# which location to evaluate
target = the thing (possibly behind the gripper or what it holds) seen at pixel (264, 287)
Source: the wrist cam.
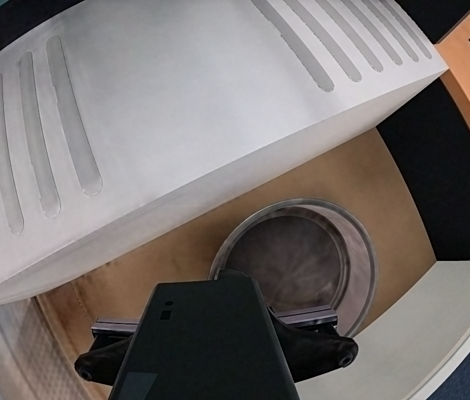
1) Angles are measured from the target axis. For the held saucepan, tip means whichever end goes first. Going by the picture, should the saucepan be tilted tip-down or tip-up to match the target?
tip-down
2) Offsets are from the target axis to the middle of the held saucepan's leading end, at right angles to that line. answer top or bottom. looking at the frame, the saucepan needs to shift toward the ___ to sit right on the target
bottom
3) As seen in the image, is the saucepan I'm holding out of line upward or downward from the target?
upward
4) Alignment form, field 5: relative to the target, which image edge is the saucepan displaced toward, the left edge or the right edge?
Right edge
